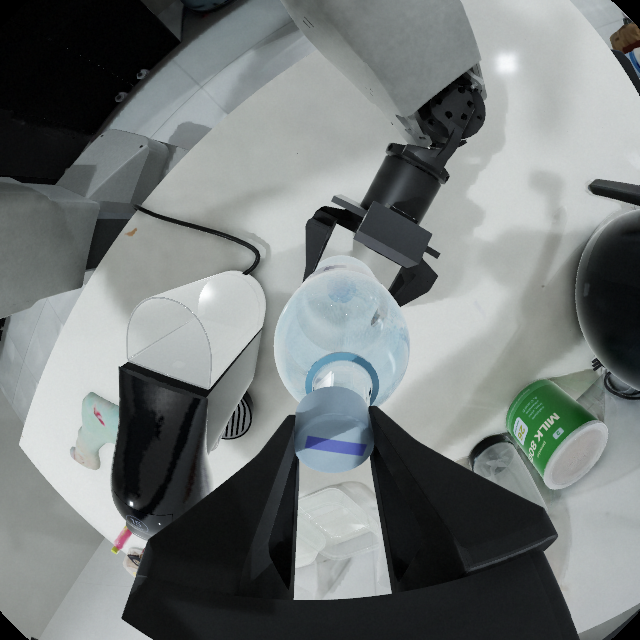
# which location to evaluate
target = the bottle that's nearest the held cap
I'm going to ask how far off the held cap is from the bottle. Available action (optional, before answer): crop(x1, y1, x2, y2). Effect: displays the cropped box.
crop(260, 350, 410, 500)
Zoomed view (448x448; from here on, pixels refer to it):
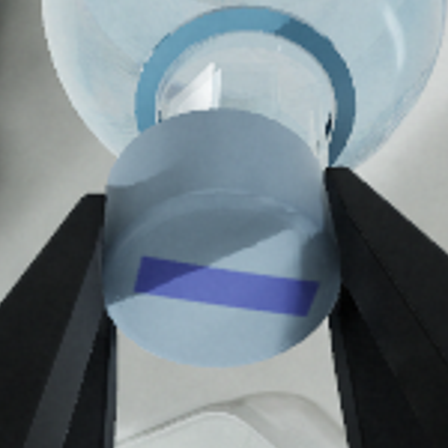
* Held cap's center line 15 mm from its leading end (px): [221, 278]
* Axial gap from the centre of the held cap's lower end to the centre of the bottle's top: 0.21 cm

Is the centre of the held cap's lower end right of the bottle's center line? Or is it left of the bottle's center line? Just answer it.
Left

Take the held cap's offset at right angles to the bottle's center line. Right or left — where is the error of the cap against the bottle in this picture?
Left
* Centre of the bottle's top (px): [245, 179]
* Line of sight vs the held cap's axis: 36°

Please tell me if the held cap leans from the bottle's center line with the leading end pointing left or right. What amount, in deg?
Left, 4°

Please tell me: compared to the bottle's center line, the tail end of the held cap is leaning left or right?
Right
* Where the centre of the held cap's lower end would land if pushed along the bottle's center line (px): [216, 193]
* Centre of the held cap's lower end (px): [215, 202]
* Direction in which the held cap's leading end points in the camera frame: [-0.01, -0.30, 0.95]

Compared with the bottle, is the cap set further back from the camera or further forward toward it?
Further back

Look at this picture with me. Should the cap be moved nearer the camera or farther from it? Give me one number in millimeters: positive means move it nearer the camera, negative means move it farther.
+2.4 mm
